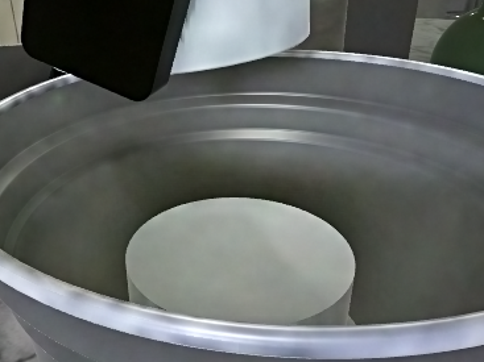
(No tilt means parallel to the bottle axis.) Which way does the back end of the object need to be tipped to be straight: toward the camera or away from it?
The back end needs to be tipped toward the camera.
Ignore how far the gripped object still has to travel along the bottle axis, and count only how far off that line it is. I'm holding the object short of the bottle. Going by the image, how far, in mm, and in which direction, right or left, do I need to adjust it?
10.6 mm, right
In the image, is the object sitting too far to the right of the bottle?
No
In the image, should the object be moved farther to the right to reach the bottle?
Yes
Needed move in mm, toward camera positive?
20.1 mm
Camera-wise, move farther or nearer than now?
Nearer
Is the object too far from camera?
Yes
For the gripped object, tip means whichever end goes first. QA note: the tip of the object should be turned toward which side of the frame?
Left
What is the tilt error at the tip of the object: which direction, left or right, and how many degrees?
Right, 4°
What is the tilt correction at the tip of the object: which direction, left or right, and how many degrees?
Left, 4°
